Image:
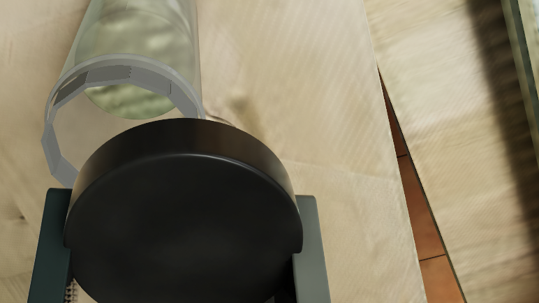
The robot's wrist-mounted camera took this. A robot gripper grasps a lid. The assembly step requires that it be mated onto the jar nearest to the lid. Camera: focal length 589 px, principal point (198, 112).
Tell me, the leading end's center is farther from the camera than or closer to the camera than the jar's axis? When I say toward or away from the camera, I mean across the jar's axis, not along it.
Closer
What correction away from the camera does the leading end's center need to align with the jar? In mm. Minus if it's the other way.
6
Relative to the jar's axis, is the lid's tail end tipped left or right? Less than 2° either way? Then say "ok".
ok
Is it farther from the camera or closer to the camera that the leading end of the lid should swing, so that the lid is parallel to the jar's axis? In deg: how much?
Farther, 1°
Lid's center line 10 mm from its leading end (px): (183, 242)
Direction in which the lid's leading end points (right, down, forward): [-0.03, -0.53, 0.85]
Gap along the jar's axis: 31 mm
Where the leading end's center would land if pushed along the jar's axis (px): (183, 135)
